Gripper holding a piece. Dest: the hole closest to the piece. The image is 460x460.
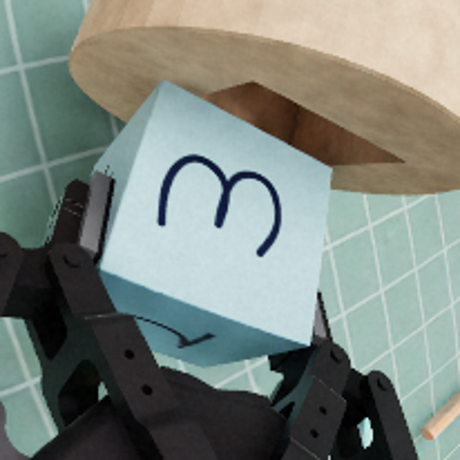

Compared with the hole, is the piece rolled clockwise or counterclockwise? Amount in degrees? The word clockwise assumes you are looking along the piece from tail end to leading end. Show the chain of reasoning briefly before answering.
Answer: Across its leading end, its midline runs from [124, 126] to [277, 201]
Matched to the hole, that would run from [129, 121] to [271, 204]
So it's rolled about 8° counterclockwise
=> 8° counterclockwise
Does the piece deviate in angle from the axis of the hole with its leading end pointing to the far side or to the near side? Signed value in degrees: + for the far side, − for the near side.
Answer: 21
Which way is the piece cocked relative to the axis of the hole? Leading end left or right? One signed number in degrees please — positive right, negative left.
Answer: -2
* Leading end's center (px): [204, 165]
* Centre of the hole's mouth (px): [273, 134]
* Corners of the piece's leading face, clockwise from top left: [163, 77], [333, 167], [233, 227], [95, 164]
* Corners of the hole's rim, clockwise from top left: [150, 110], [253, 80], [407, 162], [285, 168]
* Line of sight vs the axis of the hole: 74°
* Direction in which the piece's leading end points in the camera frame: [0.18, -0.82, 0.55]
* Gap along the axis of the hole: 15.4 mm
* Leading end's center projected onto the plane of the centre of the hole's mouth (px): [215, 128]
